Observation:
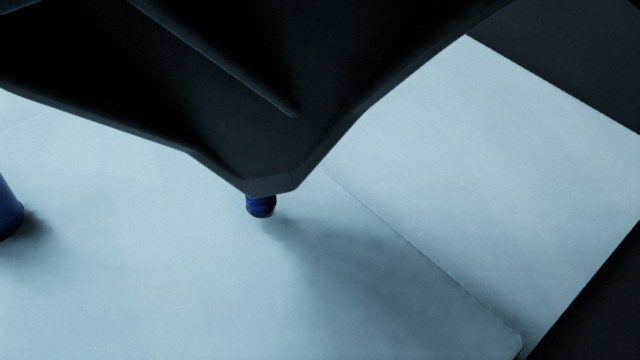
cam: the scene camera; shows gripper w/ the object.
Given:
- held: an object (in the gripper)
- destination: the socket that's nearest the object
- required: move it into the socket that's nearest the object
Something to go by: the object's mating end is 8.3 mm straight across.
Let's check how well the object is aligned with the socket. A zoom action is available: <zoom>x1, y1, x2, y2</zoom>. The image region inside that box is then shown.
<zoom>200, 180, 300, 280</zoom>
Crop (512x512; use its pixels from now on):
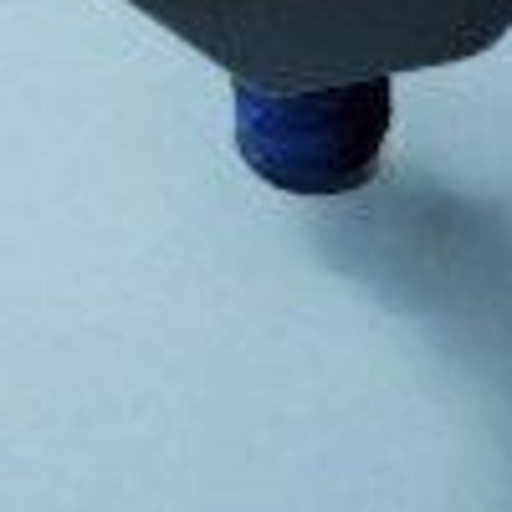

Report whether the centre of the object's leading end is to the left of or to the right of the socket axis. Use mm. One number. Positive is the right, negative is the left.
-0.2

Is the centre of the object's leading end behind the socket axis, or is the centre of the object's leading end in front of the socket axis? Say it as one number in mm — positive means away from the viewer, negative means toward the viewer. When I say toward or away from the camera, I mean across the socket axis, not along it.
-4.1

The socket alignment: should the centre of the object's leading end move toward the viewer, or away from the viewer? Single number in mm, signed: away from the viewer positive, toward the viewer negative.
+4.1

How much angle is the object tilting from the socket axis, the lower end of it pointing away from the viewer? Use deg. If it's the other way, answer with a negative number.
+7
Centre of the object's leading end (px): [314, 115]
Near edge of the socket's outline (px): [321, 194]
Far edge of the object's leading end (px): [311, 47]
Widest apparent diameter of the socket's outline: 161 px
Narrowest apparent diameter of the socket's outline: 126 px
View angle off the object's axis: 30°
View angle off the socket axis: 37°
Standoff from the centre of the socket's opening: 6.6 mm
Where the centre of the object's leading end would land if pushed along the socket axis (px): [317, 188]
